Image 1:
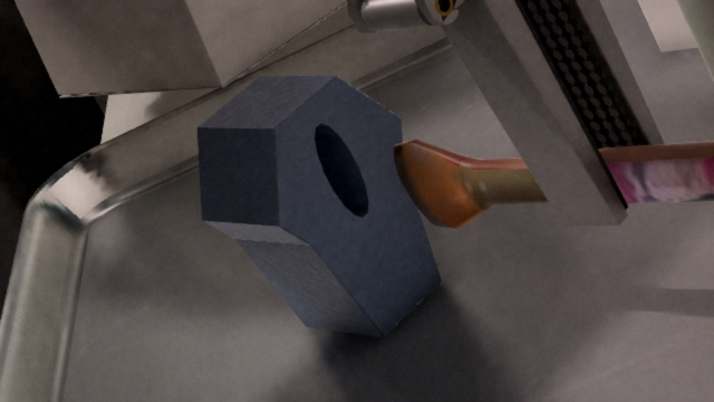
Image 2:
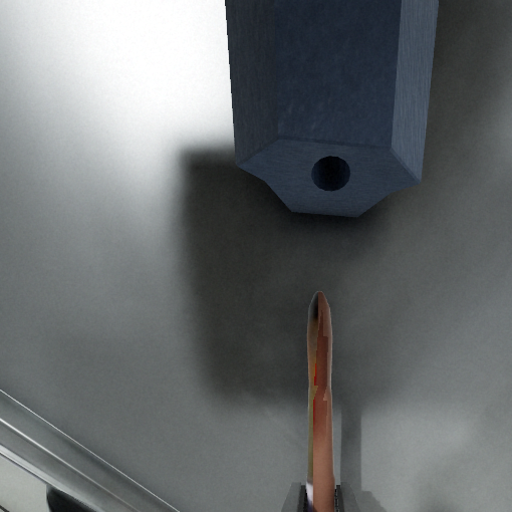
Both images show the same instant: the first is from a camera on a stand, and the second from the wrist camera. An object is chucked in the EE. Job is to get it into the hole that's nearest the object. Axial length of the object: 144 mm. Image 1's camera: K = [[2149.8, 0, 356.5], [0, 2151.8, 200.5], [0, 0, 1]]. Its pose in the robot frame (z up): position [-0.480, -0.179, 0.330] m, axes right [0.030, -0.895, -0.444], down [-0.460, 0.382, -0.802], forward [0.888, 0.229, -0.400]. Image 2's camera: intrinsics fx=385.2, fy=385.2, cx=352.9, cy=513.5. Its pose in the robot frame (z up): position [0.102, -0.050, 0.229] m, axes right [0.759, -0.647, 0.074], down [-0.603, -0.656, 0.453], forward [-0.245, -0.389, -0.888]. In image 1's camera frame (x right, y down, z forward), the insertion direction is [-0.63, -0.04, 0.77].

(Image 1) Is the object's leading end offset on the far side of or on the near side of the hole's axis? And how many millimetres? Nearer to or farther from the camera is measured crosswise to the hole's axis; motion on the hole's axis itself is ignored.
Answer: Near side, 1.4 mm
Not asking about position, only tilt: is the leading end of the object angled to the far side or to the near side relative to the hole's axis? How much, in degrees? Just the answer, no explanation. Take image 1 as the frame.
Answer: Far side, 1 deg
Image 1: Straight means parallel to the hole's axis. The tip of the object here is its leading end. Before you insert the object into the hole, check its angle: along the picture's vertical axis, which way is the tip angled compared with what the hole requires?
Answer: Down
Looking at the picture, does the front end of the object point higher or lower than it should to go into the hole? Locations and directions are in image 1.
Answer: lower
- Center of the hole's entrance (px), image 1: (341, 170)
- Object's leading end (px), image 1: (407, 186)
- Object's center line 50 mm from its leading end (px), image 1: (517, 180)
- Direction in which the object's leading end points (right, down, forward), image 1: [-0.61, 0.03, 0.79]
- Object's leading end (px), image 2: (319, 293)
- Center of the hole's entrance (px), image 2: (330, 175)
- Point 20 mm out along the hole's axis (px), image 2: (329, 248)
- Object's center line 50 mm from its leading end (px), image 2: (320, 428)
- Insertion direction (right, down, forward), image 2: [0.05, -0.89, -0.45]
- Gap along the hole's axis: 34.1 mm
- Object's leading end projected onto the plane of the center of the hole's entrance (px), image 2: (320, 176)
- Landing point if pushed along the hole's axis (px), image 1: (338, 183)
